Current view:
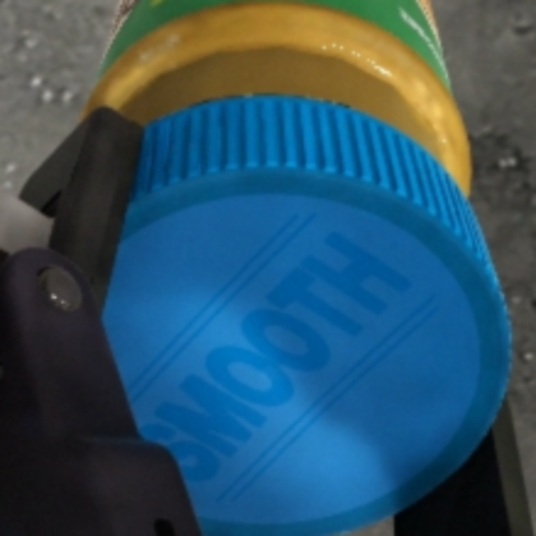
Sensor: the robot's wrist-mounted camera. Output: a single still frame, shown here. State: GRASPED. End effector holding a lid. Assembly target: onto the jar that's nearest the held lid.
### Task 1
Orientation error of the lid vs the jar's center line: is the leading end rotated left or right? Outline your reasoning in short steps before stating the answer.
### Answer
Leading end at x=266, y=288
20 mm back along its center line: x=269, y=372
If it were straight, that would be at x=263, y=377
The difference has a component of 5.6 px right
At about 6.79 px/mm, that's 5.6 / 6.79 = 0.8 mm
Its tail end leans asin(0.8 / 20) = 2° that way, so its leading end points left
Final answer: Left
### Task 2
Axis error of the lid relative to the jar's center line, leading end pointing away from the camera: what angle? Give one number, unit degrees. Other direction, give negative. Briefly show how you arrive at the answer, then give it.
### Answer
Leading end at x=266, y=288
20 mm back along its center line: x=269, y=372
If it were straight, that would be at x=263, y=377
The difference has a component of 5.6 px toward the camera
At about 4.99 px/mm, that's 5.6 / 4.99 = 1.1 mm
Its tail end leans asin(1.1 / 20) = 3° that way, so its leading end points away from the camera
Final answer: 3
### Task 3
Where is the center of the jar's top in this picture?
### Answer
x=268, y=261
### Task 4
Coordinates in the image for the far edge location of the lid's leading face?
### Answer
x=262, y=451
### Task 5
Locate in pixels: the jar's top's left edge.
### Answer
x=70, y=256
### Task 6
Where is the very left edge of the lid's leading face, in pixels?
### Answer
x=45, y=288
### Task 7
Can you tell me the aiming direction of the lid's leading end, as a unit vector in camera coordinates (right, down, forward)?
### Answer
[-0.03, -0.46, 0.89]
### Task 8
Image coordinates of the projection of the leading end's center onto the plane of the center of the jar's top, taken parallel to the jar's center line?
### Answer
x=266, y=260
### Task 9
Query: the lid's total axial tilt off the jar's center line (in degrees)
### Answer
4°
